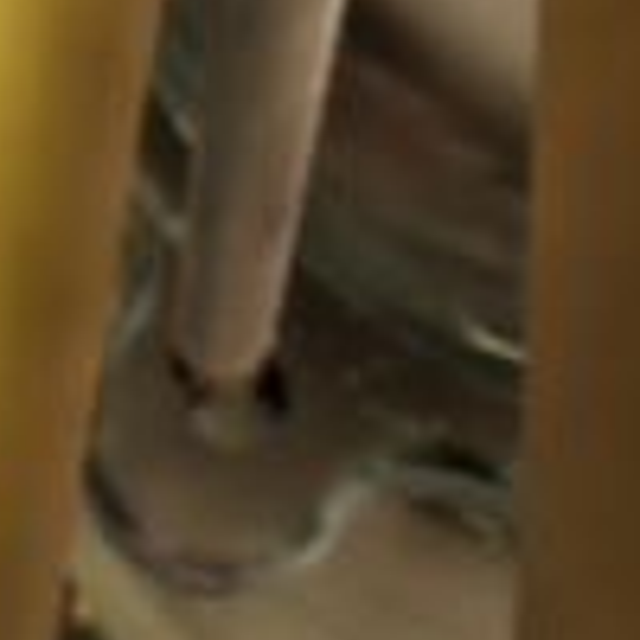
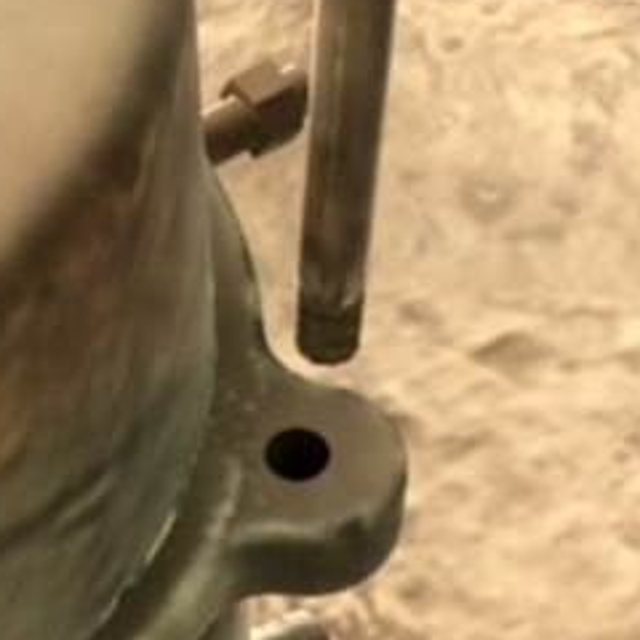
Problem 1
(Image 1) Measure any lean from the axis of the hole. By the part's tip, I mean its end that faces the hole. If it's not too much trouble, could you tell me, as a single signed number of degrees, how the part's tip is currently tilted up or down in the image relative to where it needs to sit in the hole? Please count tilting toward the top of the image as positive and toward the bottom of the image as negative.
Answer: +2°

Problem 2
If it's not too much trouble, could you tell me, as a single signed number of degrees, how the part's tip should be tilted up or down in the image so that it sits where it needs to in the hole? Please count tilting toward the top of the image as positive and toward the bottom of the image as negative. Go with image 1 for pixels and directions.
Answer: -2°

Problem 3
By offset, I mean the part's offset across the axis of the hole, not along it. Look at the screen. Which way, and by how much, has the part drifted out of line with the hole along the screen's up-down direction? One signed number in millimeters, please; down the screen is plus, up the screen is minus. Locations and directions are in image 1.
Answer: +1.7 mm

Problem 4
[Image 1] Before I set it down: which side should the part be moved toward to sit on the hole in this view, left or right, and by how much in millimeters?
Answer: Right, 1.6 millimeters

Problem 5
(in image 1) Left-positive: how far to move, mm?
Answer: -1.6 mm
